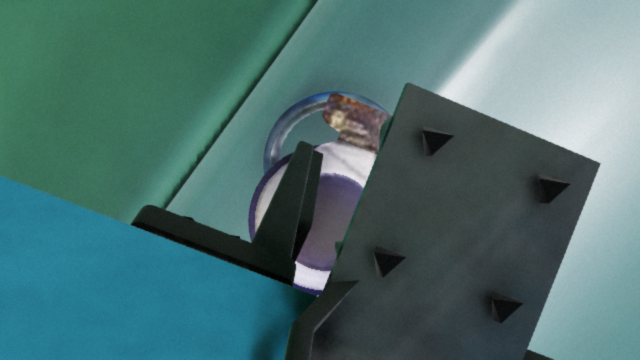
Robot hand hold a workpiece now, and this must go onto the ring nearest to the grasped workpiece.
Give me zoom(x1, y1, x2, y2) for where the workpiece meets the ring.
zoom(150, 0, 510, 360)
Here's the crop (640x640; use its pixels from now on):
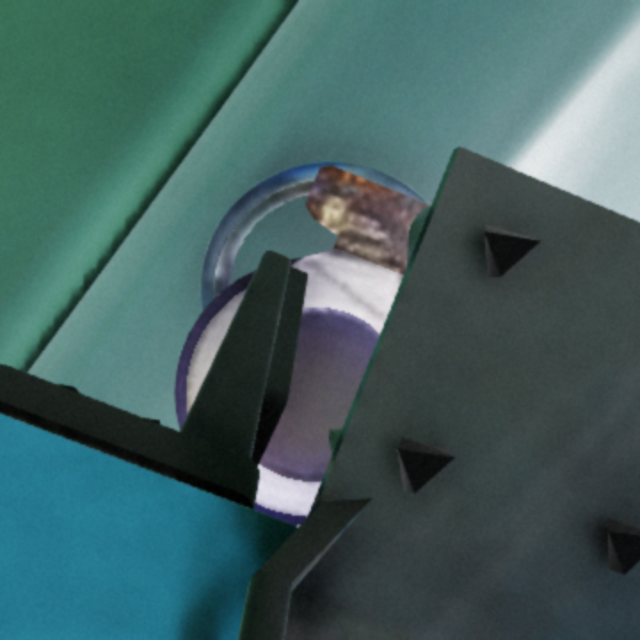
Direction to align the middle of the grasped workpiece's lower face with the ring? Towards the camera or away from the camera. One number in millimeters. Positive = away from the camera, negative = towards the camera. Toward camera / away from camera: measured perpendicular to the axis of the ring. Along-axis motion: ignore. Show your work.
Leading end at [330, 352], ring at [330, 294]
Gap along the axis ≈ 39.4 mm
Pushed straight on, it lands at [324, 274]
Its miss has a component of 20.4 px towards the camera
Scale that way ≈ 5.03 px/mm
Offset = 20.4 / 5.03 = 4.1 mm
Final answer: 4.1
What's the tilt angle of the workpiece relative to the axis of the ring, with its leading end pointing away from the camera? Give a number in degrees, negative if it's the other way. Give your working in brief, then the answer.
If it were straight, the workpiece would be seen about 22° from end-on
It's seen about 14° from end-on
Its back end leans 22 - 14 = 8° towards the camera, so its leading end points away from the camera
Final answer: 8
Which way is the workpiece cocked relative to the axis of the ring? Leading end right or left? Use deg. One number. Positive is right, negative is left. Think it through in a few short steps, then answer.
Leading end at [330, 352]
10 mm back along its center line: [333, 368]
If it were straight, that would be at [332, 376]
The difference has a component of 1.4 px right
At about 6.71 px/mm, that's 1.4 / 6.71 = 0.2 mm
Its back end leans asin(0.2 / 10) = 1° that way, so its leading end points left
Final answer: -1
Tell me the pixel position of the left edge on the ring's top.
[200, 305]
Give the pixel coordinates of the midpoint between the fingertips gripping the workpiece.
[351, 361]
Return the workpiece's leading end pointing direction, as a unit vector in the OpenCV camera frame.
[-0.02, -0.22, 0.98]
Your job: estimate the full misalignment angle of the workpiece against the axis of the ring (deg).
8
